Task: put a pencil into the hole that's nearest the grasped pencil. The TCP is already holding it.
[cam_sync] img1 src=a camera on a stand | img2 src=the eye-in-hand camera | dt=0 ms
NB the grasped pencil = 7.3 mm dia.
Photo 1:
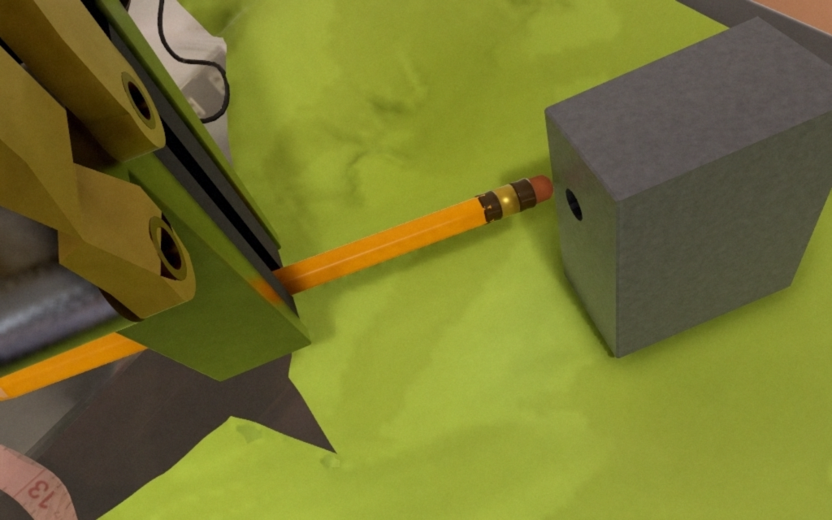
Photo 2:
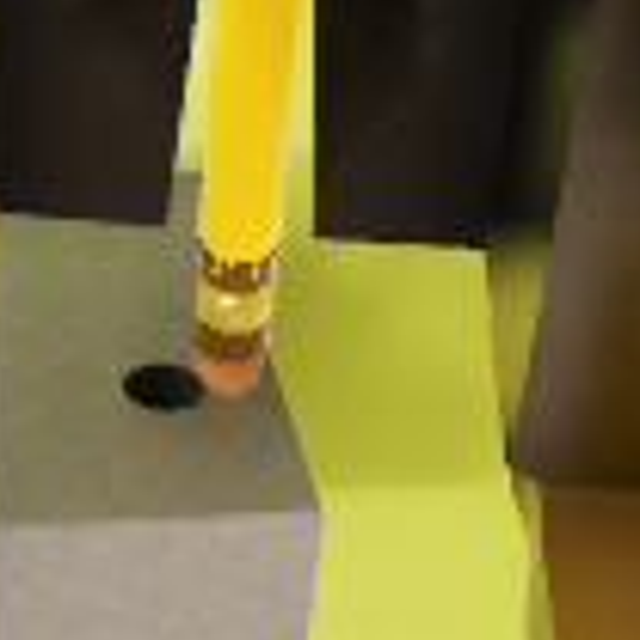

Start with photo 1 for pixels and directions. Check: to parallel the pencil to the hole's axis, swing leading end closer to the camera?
yes
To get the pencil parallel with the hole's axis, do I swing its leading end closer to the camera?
yes
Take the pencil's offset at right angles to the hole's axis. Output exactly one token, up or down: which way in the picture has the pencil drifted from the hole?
up
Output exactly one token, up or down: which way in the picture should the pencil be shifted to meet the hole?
down
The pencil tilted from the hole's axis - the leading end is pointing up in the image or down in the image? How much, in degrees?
3 degrees down
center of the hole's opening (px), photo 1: [573, 204]
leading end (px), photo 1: [550, 185]
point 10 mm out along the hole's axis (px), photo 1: [534, 221]
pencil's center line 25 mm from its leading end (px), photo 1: [452, 220]
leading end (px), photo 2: [228, 379]
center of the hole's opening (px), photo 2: [163, 386]
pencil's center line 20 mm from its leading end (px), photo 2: [240, 221]
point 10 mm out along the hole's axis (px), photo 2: [169, 304]
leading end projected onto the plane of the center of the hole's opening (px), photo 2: [226, 404]
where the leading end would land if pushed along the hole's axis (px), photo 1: [561, 179]
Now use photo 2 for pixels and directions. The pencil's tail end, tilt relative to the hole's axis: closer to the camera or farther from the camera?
closer
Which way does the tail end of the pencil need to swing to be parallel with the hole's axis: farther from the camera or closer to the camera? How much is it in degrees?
7 degrees farther
